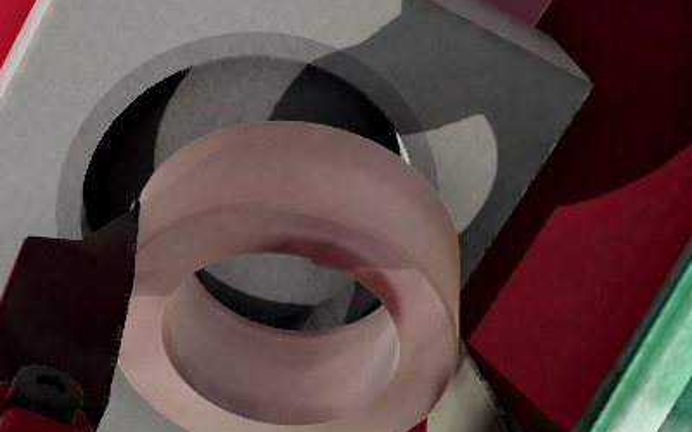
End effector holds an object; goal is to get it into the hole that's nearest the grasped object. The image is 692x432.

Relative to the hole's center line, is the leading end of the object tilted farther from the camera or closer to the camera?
Closer
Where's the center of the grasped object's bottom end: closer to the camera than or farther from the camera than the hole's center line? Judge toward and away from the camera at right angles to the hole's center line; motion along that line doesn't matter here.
Farther
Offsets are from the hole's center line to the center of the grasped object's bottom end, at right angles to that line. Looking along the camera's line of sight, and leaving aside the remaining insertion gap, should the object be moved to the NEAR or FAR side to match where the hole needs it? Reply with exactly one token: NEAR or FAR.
NEAR
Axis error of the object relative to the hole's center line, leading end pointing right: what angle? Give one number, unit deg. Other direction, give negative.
15.0
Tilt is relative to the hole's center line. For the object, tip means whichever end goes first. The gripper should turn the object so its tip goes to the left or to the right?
So the tip goes to the left.
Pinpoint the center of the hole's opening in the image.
[249, 214]
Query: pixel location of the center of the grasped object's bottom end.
[294, 251]
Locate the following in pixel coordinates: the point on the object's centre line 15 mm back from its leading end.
[280, 333]
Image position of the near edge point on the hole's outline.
[213, 59]
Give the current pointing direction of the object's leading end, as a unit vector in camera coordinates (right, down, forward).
[0.13, -0.58, 0.81]
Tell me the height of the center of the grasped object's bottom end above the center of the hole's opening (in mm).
11.2 mm
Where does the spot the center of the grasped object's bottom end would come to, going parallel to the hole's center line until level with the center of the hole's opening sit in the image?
[284, 213]
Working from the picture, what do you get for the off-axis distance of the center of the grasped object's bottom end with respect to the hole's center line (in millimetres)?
4.8 mm
